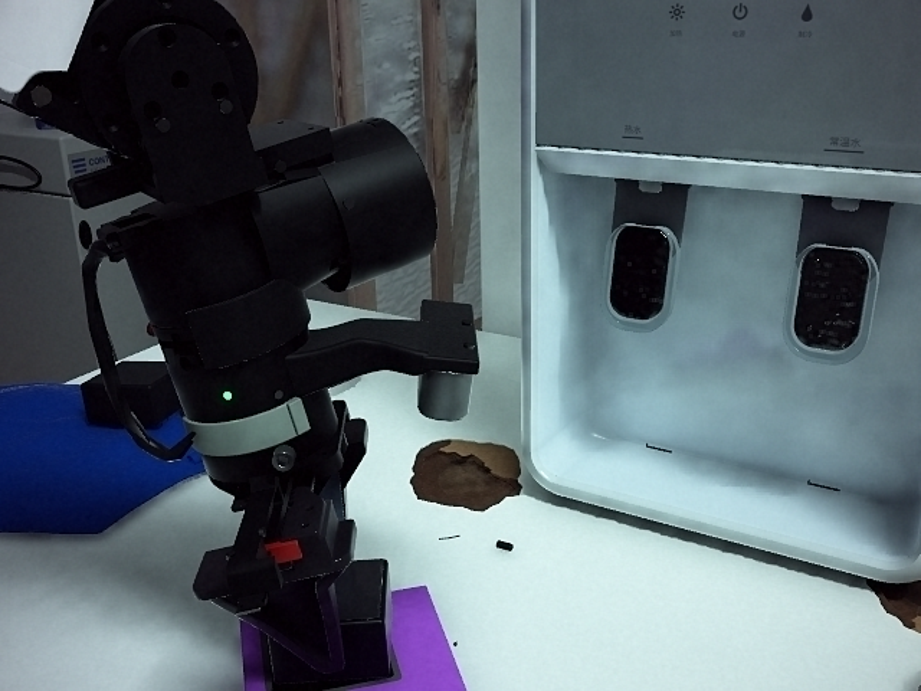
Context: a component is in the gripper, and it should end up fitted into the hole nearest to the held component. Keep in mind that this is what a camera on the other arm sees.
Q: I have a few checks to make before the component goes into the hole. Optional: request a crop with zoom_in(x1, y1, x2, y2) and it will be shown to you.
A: zoom_in(240, 451, 480, 691)
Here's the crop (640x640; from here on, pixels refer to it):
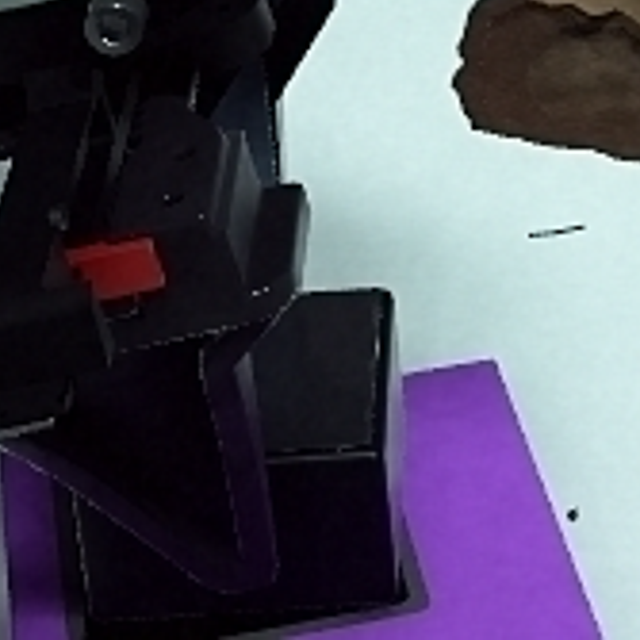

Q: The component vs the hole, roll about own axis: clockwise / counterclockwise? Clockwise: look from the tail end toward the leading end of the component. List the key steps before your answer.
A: Across its leading end, its midline runs from x=110, y=531 to x=402, y=512
Matched to the hole, that would run from x=109, y=551 to x=399, y=492
So it's rolled about 12° clockwise
=> clockwise

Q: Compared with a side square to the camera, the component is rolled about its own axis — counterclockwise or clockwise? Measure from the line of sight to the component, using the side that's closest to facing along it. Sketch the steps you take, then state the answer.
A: Across its leading end, its midline runs from x=110, y=531 to x=402, y=512
Square to the camera, that would run from x=108, y=546 to x=401, y=497
So it's rolled about 9° clockwise
=> clockwise
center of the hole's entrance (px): x=233, y=535
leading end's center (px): x=256, y=521
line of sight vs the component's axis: 52°
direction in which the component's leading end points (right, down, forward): [0.05, 0.93, 0.36]
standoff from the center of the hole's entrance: 2.3 mm
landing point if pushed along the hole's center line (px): x=257, y=533
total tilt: 1°
